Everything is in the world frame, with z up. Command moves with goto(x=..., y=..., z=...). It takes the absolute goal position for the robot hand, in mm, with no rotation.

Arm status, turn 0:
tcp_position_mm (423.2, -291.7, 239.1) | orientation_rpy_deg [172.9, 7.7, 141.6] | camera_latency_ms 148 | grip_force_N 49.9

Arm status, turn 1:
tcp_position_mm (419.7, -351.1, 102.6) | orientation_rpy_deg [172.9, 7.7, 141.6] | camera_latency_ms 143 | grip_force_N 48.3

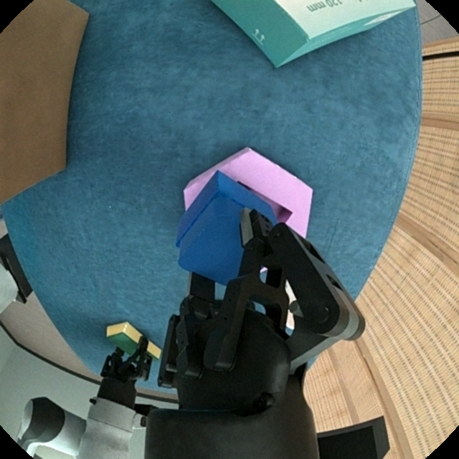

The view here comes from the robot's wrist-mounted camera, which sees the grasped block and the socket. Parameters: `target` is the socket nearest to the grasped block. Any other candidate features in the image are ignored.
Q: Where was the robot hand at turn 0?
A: (423.2, -291.7, 239.1)
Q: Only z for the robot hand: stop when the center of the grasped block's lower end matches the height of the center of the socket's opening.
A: goto(x=419.7, y=-351.1, z=86.8)
